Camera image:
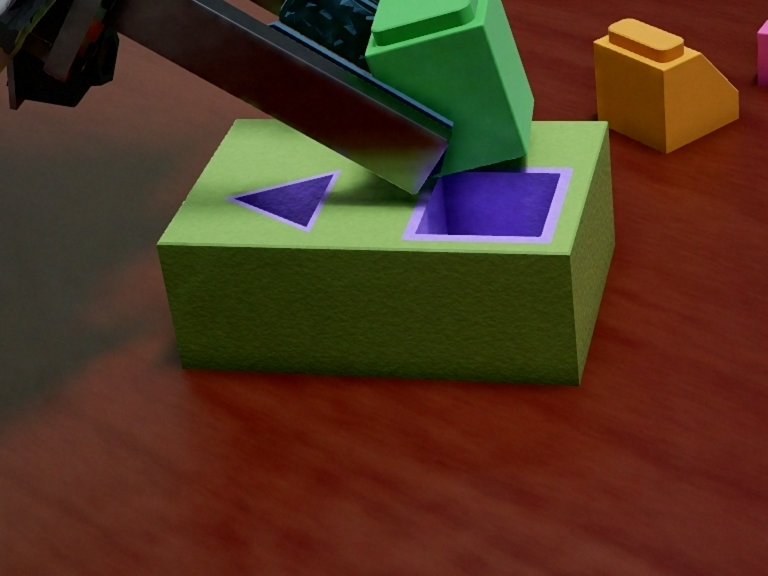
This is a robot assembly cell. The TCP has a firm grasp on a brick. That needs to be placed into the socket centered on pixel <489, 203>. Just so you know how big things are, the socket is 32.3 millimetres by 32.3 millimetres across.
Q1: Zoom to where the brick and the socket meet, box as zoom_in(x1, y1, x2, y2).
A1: zoom_in(260, 0, 630, 370)
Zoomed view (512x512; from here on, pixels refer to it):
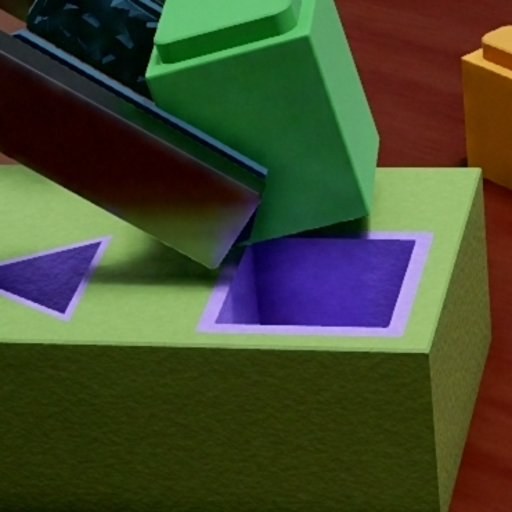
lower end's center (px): x=296, y=195
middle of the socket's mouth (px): x=317, y=281
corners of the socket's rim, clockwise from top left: x=250, y=237, x=416, y=239, x=388, y=327, x=214, y=323
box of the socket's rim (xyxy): [214, 237, 416, 327]
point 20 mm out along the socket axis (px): x=307, y=186
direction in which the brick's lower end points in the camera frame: [0.33, 0.81, 0.48]
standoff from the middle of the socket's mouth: 5.8 mm
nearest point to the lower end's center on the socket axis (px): x=314, y=253
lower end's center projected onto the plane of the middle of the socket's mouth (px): x=299, y=221
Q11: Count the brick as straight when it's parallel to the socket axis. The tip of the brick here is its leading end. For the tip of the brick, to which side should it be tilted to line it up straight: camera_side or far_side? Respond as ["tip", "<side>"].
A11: ["tip", "far_side"]
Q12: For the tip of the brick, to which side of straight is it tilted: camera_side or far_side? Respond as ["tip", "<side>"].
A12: ["tip", "camera_side"]
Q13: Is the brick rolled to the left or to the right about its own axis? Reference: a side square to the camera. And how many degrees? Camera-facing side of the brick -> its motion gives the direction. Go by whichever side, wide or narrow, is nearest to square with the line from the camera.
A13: left, 14 degrees
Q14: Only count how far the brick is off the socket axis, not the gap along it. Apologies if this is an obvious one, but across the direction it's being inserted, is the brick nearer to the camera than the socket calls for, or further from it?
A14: further
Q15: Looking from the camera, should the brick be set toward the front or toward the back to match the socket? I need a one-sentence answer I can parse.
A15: It should be set toward the front.
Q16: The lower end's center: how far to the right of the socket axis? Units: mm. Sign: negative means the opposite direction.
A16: -2.2
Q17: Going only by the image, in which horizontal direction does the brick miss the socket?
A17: Leftward
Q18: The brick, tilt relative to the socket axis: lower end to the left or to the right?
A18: right
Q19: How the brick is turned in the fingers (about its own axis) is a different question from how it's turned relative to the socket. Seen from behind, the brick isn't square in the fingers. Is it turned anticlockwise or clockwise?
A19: anticlockwise
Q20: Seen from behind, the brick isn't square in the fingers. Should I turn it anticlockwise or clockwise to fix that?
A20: clockwise
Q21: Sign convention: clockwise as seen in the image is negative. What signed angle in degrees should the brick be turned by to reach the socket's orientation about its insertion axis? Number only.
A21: -7
